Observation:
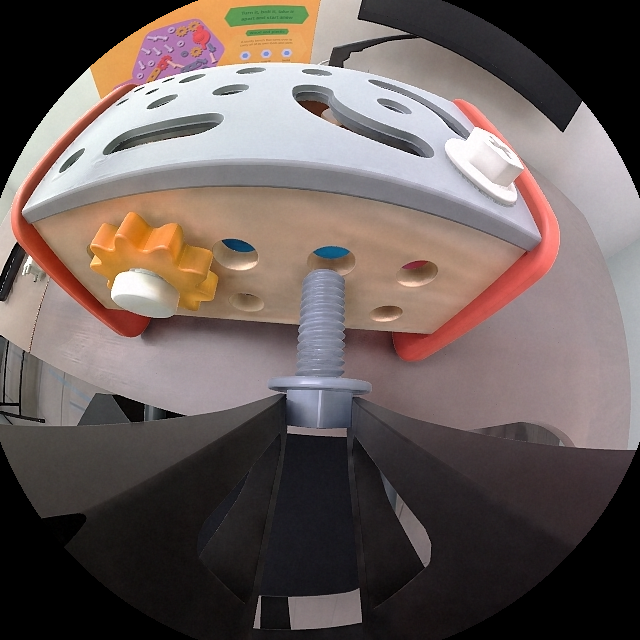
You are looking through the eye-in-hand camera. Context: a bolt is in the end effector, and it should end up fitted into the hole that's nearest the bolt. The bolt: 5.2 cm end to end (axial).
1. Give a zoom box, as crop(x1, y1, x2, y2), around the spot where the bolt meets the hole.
crop(200, 200, 430, 430)
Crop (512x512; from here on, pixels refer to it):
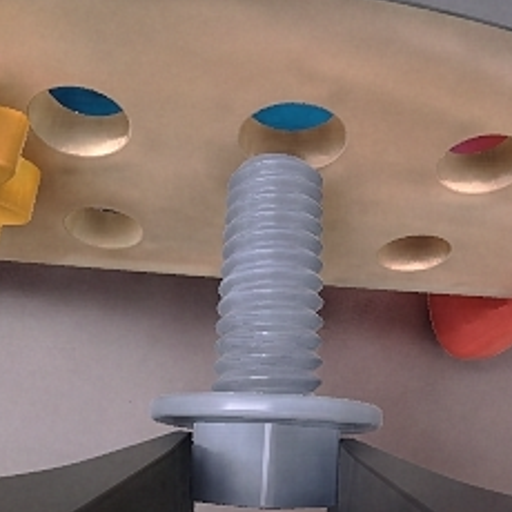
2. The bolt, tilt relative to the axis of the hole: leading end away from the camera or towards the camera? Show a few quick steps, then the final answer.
If it were straight, the bolt would be seen about 53° from end-on
It's seen about 58° from end-on
Its back end leans 58 - 53 = 5° away from the camera, so its leading end points towards the camera
So: Towards
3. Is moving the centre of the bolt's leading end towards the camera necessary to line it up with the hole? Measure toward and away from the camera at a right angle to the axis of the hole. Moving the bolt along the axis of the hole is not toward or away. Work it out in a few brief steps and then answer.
Leading end at (278, 173), hole at (292, 139)
Gap along the axis ≈ 2.5 mm
Pushed straight in, it lands at (278, 162)
Its miss has a component of 23.0 px away from the camera
Scale that way ≈ 3.78 px/mm
Offset = 23.0 / 3.78 = 6.1 mm
So: Yes
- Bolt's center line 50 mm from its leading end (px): (265, 488)
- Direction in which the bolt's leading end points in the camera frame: [0.04, -0.93, 0.37]
